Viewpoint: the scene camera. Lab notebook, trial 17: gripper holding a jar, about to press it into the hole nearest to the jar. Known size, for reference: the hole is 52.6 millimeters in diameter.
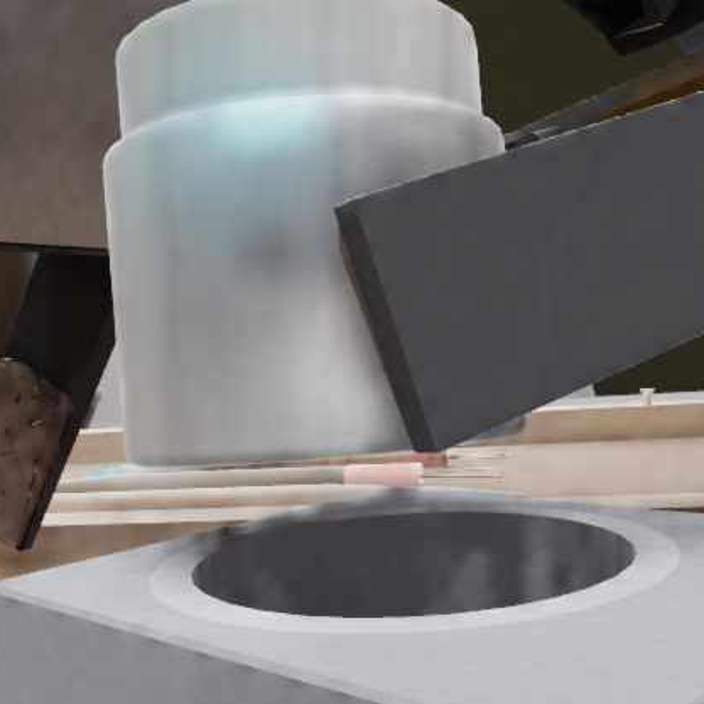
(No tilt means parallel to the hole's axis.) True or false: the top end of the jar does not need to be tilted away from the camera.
True
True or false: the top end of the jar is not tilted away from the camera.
False
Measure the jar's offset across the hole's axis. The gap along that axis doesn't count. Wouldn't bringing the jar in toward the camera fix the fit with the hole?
Yes
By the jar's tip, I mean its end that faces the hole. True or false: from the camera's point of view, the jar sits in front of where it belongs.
False
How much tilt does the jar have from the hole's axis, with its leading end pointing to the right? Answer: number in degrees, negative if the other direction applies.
1
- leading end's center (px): (328, 448)
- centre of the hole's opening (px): (411, 554)
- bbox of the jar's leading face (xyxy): [125, 431, 527, 468]
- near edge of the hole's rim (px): (426, 616)
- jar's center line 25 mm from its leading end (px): (313, 252)
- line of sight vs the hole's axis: 77 deg
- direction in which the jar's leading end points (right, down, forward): [0.08, 1.00, -0.01]
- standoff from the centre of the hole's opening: 12.6 mm
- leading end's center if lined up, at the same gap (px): (405, 450)
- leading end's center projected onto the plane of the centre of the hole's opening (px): (334, 546)
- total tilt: 4 deg
